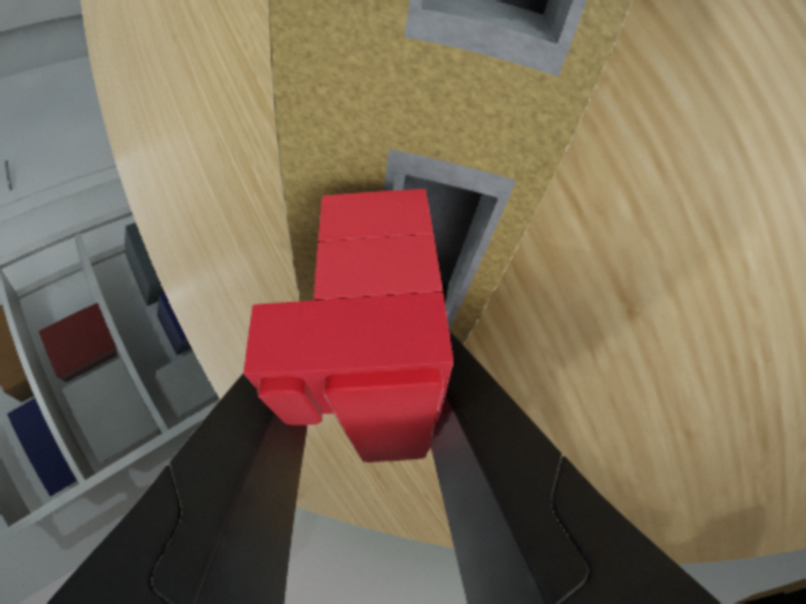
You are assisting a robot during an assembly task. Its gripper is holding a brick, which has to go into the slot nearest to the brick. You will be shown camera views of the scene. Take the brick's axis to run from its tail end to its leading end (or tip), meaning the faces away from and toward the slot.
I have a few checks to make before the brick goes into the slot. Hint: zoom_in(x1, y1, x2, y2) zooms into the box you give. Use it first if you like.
zoom_in(190, 80, 640, 530)
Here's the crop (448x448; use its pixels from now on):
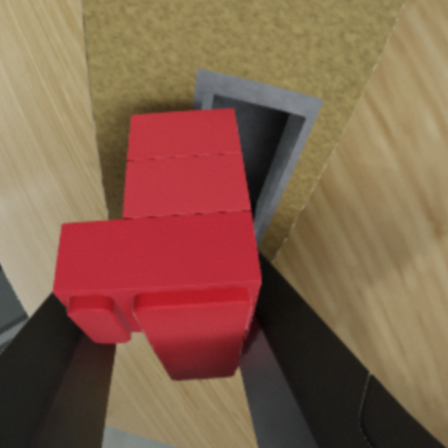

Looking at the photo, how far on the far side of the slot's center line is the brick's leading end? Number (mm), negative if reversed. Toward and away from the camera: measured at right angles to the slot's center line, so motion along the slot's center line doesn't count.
-3

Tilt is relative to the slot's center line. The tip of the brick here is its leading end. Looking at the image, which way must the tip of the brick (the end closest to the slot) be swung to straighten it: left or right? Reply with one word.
right

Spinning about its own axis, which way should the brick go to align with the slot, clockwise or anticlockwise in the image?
It should go clockwise.

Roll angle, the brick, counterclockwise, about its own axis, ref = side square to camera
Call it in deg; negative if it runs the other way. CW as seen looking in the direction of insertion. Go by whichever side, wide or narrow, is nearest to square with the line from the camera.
+1

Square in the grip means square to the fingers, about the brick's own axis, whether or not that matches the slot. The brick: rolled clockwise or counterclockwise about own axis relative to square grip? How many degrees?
counterclockwise, 4°
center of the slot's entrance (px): x=231, y=192
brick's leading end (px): x=190, y=202
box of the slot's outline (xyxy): [183, 91, 306, 255]
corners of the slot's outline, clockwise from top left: x=204, y=91, x=306, y=117, x=248, y=255, x=183, y=240
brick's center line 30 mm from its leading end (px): x=199, y=351
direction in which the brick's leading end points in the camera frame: [-0.07, -0.83, 0.55]
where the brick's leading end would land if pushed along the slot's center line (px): x=198, y=175
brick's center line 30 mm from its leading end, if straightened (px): x=149, y=346
